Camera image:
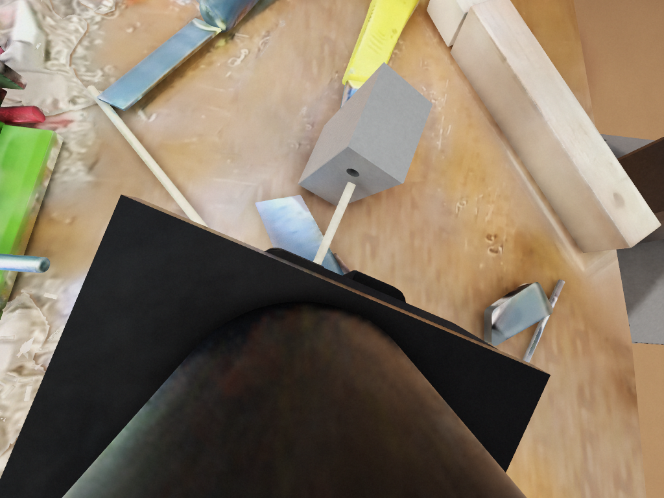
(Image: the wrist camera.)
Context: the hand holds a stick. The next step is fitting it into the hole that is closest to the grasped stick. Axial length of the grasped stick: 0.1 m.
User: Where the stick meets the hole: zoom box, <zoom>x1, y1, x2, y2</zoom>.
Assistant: <zoom>290, 140, 390, 240</zoom>
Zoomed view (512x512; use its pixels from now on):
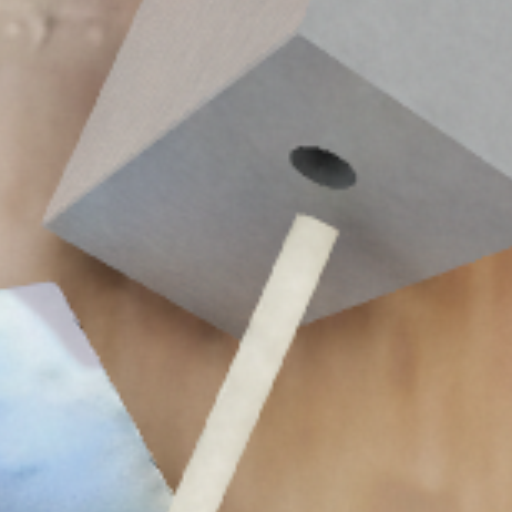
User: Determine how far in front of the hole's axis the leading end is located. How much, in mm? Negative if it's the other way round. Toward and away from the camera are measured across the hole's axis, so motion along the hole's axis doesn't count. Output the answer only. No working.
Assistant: -7
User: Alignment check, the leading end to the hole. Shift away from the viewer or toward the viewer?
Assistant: Toward
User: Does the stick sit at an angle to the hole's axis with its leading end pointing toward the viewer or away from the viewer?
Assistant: Toward
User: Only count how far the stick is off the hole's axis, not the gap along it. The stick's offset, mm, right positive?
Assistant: 2 mm
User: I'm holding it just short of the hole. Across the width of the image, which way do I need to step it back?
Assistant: To the left.
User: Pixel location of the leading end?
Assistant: x=317, y=224
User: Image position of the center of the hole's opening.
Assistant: x=323, y=168
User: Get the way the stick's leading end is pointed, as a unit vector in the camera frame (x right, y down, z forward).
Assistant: [0.40, -0.91, -0.09]
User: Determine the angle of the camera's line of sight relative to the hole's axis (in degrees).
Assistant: 63.0°
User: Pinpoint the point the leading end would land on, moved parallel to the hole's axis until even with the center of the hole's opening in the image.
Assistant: x=326, y=203
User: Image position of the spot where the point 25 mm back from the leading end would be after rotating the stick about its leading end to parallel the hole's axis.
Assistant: x=230, y=435
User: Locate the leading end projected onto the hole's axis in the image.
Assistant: x=314, y=189
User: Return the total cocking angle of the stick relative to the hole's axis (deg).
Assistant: 17.1°
